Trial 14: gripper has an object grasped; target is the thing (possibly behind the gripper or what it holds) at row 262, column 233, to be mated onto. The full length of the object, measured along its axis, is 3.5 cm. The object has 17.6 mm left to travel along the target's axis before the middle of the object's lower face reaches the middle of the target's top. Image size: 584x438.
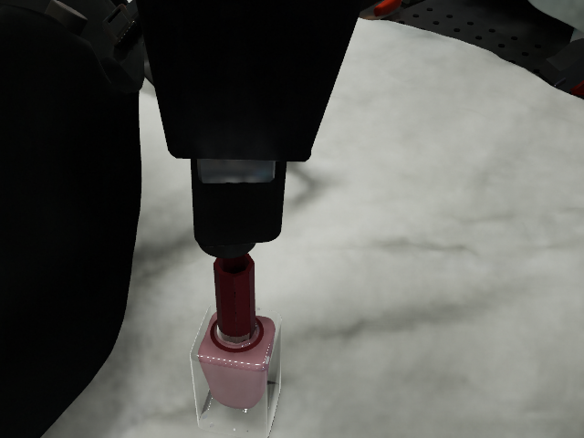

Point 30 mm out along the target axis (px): (230, 185)
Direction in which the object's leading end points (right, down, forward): [-0.04, 0.76, 0.65]
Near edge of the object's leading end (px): (228, 259)
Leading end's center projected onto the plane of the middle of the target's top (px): (229, 283)
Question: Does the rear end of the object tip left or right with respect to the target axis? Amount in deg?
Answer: 1° right
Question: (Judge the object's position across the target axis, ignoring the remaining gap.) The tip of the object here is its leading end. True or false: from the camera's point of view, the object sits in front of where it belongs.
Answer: True
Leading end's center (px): (227, 238)
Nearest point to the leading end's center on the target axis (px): (231, 219)
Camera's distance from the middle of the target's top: 20.5 cm
